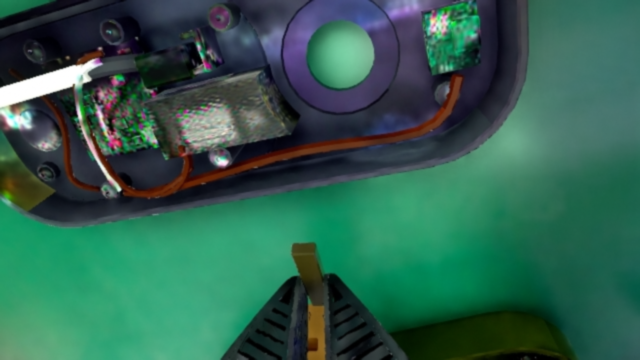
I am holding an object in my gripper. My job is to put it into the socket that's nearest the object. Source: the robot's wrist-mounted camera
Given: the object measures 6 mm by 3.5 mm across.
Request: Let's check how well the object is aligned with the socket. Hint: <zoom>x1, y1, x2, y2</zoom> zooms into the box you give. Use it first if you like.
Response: <zoom>260, 230, 390, 360</zoom>
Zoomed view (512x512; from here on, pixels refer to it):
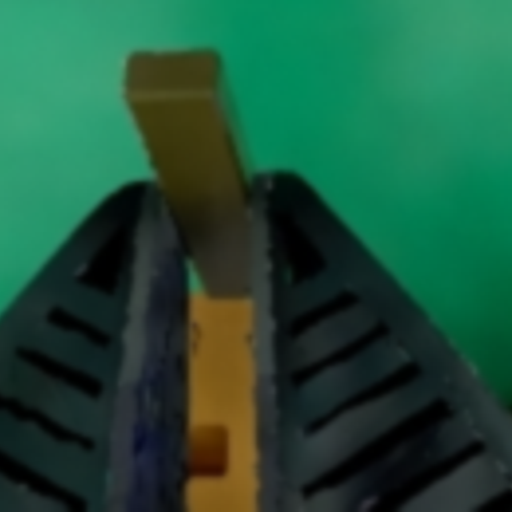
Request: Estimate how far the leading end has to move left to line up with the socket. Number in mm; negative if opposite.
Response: 7.6
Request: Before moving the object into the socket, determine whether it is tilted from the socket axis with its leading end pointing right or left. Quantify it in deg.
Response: 2° right
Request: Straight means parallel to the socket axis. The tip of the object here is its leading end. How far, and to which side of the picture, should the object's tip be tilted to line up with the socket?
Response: 2° to the left
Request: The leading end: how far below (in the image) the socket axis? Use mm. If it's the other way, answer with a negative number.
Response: -7.5
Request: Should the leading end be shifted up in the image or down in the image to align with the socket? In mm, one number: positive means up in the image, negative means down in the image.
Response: -7.5
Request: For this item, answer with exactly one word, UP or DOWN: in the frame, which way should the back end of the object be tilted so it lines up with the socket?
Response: DOWN
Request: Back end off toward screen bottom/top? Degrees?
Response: Toward screen top, 7°
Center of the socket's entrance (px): x=188, y=450
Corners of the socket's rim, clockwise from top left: x=151, y=424, x=228, y=424, x=227, y=477, x=148, y=477
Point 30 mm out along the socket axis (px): x=126, y=361
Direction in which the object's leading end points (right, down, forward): [0.16, 0.65, 0.74]
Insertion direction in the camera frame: [0.12, 0.55, 0.83]
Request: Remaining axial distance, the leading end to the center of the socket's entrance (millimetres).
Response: Can't tell exactly when looking along the axis: roughly 19 to 35 mm. A look from the side would help.
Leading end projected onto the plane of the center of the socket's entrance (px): x=275, y=358
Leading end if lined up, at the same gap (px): x=142, y=384
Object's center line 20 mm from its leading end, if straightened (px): x=209, y=186
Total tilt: 8°
